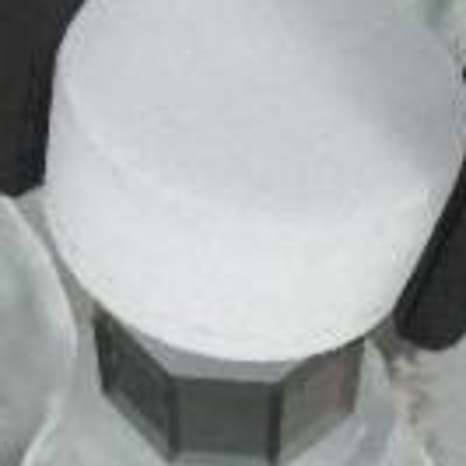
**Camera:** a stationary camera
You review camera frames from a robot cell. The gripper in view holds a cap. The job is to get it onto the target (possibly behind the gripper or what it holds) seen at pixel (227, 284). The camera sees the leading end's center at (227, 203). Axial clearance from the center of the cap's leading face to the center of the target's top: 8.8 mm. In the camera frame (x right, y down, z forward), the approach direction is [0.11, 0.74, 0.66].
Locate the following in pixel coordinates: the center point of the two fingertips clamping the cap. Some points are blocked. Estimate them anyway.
(207, 251)

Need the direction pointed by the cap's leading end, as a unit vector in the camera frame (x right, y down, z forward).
[-0.05, 0.68, 0.73]

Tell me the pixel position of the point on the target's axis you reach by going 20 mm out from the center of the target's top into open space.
(229, 96)

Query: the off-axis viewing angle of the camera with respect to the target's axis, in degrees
40 degrees

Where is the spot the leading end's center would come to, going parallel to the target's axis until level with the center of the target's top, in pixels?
(226, 278)

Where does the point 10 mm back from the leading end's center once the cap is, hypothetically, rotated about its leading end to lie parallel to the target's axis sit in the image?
(228, 103)

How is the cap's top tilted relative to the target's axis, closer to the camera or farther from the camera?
closer

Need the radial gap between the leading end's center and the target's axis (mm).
1 mm
